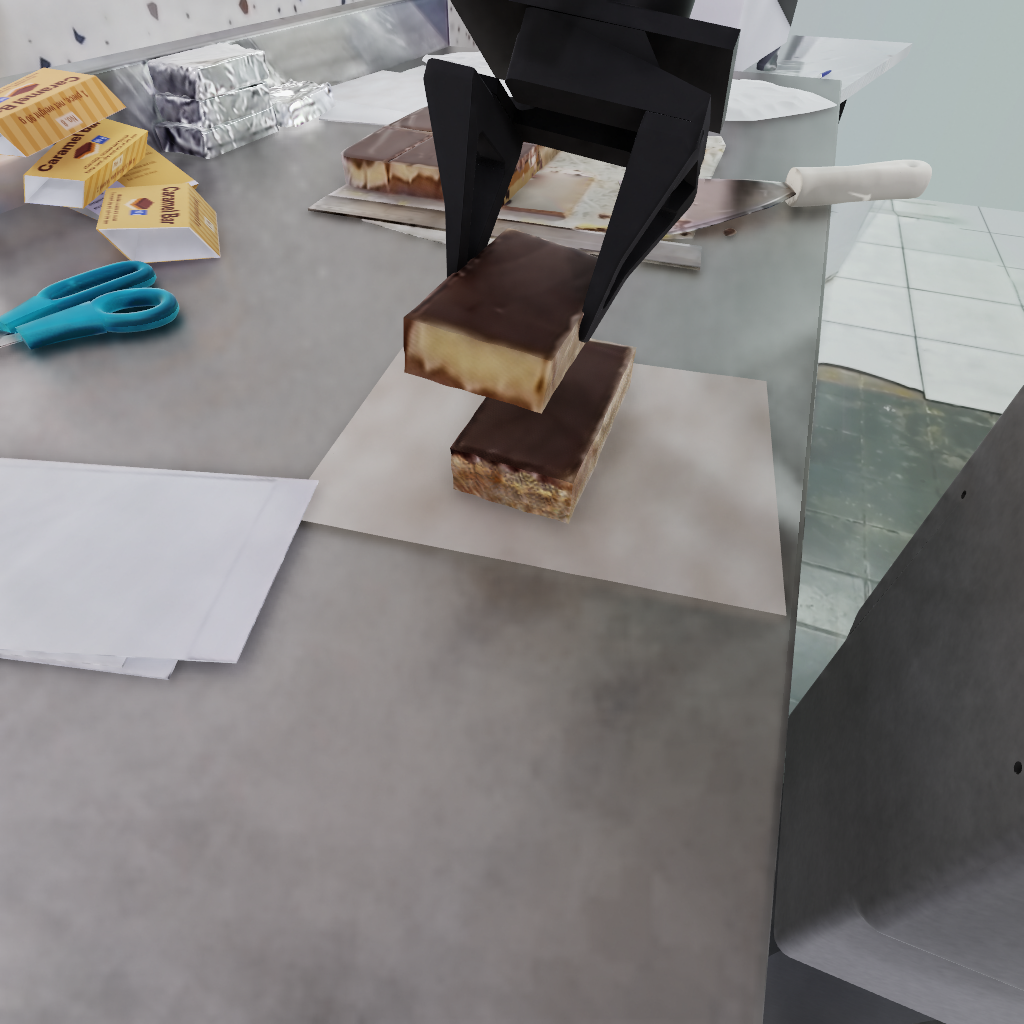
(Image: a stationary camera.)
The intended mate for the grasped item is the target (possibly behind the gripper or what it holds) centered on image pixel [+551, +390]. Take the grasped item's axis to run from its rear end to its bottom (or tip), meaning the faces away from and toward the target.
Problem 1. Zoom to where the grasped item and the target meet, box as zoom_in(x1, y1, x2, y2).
zoom_in(180, 190, 680, 690)
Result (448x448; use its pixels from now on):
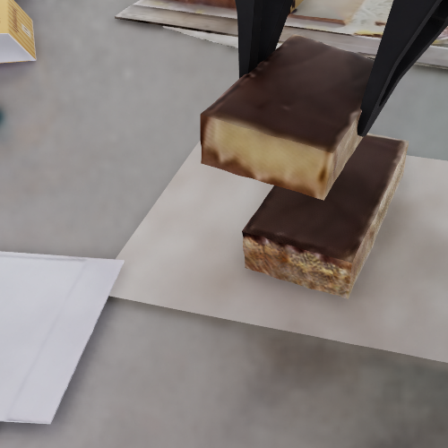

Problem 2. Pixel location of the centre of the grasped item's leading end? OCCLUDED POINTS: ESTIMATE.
(301, 131)

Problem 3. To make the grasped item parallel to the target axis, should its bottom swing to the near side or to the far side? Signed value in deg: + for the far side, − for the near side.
-1

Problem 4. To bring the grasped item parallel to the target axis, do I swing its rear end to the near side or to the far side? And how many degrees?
far side, 1°

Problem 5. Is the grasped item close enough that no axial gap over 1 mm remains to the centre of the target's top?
no

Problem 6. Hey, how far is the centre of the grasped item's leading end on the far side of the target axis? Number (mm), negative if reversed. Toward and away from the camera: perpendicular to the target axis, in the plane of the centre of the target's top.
+1

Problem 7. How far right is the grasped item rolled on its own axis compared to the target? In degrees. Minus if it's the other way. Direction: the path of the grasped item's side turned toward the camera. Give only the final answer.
0

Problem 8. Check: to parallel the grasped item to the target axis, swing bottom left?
no

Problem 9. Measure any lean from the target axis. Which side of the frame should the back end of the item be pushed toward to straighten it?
Left

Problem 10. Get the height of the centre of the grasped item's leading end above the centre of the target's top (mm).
27 mm

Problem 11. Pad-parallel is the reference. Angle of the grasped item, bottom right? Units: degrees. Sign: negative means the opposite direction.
0

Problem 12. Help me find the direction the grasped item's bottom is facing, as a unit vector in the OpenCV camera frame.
[-0.12, 0.68, 0.73]

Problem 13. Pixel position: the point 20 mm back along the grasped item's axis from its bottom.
(306, 92)

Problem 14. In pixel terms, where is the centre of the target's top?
(332, 180)

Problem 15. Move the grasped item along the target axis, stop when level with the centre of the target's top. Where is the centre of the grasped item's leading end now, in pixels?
(300, 177)

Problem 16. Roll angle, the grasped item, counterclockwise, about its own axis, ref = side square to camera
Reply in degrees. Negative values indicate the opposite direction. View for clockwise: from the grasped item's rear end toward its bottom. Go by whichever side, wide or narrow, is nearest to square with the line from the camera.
-18
